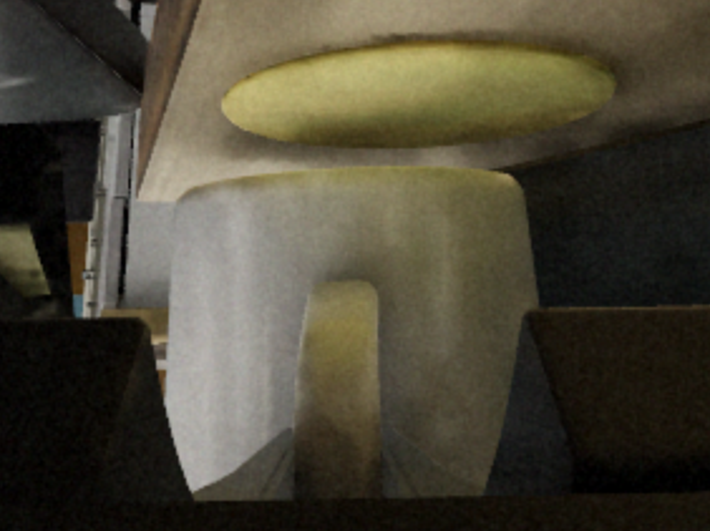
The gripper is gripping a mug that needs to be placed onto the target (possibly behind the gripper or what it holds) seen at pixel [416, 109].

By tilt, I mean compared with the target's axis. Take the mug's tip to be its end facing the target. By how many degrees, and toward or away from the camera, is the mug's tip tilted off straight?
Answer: 4 degrees, toward the camera.
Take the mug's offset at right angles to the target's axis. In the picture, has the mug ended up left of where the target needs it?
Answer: Yes
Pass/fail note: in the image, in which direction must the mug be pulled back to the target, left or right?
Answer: Right
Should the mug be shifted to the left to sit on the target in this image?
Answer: No
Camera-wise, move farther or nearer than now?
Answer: Nearer
